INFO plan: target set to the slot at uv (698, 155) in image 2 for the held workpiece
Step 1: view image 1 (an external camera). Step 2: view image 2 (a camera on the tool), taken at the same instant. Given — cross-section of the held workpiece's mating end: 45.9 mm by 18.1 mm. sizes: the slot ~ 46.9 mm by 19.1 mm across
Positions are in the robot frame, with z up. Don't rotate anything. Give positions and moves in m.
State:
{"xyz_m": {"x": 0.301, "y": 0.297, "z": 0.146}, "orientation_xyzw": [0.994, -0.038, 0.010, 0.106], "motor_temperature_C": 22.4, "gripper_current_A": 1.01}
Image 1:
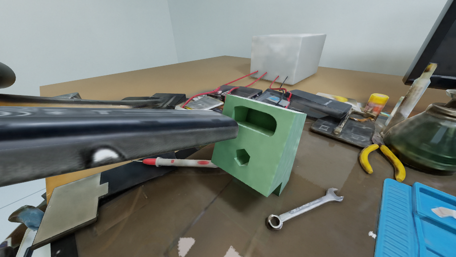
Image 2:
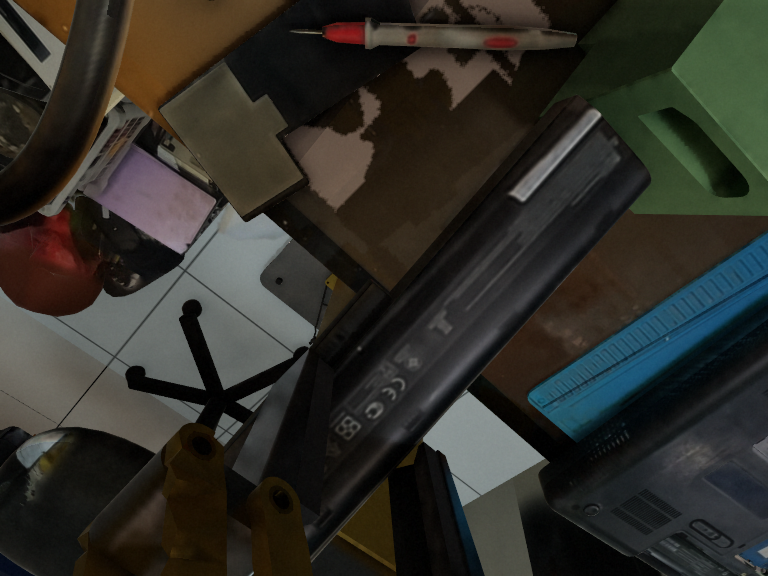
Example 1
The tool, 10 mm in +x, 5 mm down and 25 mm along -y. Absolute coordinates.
{"x": 0.311, "y": 0.272, "z": 0.141}
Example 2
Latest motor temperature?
22.4 C
